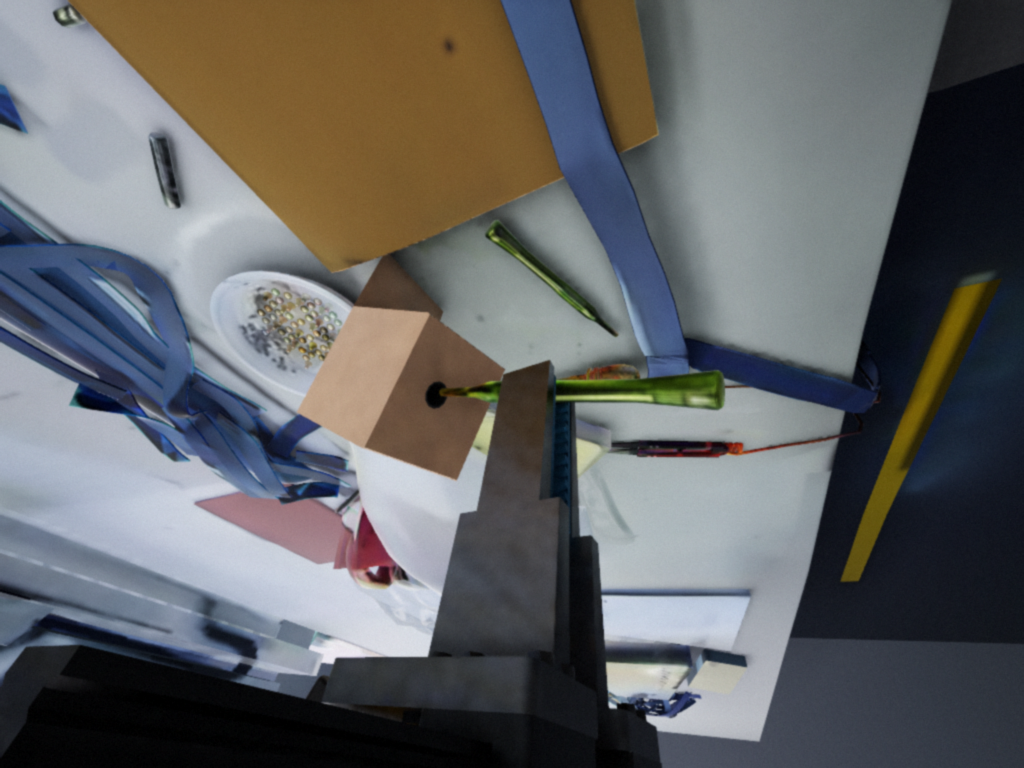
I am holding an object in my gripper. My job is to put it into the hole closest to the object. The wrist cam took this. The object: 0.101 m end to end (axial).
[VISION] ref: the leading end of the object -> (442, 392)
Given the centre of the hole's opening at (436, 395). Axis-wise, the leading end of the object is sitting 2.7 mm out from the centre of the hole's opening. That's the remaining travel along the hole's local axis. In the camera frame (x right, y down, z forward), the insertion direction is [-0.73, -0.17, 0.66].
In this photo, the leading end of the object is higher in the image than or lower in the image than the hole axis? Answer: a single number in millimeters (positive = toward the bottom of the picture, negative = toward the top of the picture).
-1.7
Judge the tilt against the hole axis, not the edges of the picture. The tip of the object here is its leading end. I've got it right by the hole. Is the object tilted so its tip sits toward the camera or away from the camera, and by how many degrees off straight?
Tip toward the camera, 4°
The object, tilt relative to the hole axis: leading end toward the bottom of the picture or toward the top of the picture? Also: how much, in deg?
down, 12°
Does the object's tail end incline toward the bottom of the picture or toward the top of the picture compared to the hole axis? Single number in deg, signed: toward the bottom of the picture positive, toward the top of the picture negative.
-12
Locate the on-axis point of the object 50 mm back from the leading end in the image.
(550, 391)
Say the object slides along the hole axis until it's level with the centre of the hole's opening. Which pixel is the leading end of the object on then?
(438, 391)
